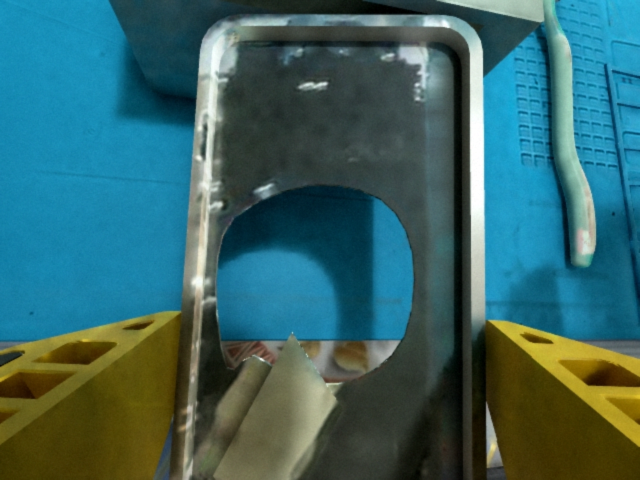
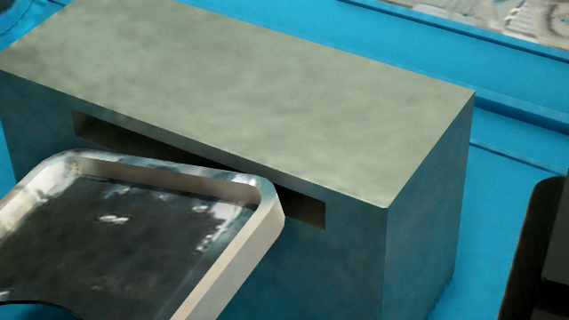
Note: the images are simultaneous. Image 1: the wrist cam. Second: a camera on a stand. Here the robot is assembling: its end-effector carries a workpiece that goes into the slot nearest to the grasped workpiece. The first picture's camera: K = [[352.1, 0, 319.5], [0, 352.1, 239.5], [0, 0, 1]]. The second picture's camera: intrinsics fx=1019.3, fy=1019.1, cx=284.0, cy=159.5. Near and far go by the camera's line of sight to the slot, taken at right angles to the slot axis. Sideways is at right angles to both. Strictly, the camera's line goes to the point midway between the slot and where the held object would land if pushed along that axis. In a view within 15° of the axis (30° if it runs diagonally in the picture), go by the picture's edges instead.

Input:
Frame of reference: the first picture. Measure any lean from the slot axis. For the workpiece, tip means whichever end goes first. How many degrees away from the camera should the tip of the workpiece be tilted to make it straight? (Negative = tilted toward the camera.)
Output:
4°
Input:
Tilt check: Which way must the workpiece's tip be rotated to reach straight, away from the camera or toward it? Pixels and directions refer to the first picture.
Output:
The tip must be rotated 4° away from the camera.
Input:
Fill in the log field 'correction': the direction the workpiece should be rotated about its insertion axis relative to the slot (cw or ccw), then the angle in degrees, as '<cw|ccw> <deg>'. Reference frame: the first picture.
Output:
cw 13
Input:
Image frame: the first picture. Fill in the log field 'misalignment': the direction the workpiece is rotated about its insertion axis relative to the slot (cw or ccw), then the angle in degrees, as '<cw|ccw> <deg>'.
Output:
ccw 13
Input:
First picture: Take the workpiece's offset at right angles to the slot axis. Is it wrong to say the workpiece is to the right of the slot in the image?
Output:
Yes
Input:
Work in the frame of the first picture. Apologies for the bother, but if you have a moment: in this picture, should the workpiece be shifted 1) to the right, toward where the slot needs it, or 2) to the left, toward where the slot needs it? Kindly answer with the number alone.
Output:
1
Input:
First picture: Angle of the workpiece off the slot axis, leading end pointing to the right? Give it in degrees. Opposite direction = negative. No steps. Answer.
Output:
0
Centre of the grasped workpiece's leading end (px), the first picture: [339, 24]
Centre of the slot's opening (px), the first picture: [352, 12]
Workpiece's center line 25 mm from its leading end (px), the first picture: [337, 105]
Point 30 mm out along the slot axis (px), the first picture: [350, 105]
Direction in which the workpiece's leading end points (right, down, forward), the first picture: [0.04, -0.99, 0.10]
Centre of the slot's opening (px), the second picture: [191, 166]
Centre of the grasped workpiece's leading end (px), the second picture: [171, 172]
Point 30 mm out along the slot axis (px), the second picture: [122, 234]
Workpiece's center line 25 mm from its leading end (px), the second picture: [115, 235]
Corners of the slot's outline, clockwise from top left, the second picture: [70, 107], [325, 202], [325, 230], [75, 135]
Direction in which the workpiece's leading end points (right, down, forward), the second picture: [0.49, -0.61, 0.62]
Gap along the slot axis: 4.2 mm
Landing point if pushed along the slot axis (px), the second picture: [180, 164]
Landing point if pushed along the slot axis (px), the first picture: [340, 12]
